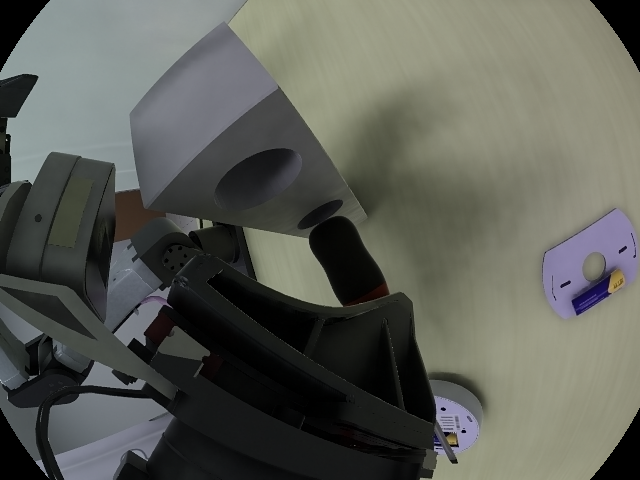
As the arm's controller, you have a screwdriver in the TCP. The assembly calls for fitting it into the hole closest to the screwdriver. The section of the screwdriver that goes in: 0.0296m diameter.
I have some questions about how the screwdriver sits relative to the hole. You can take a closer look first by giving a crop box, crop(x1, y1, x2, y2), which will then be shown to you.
crop(250, 160, 400, 310)
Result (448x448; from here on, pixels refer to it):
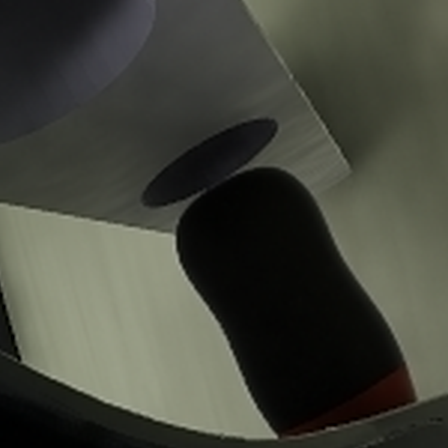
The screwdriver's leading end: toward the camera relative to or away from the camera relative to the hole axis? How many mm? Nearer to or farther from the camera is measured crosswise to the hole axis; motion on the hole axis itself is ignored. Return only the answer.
8 mm away
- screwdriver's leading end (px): (222, 187)
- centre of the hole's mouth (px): (210, 164)
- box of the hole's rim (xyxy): [141, 118, 278, 207]
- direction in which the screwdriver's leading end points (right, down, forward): [-0.48, -0.86, 0.19]
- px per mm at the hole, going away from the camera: 1.4
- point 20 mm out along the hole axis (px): (264, 253)
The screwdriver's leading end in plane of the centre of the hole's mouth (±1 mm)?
no
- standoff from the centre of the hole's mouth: 3 mm
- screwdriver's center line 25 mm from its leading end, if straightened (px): (286, 294)
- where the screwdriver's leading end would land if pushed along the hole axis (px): (215, 175)
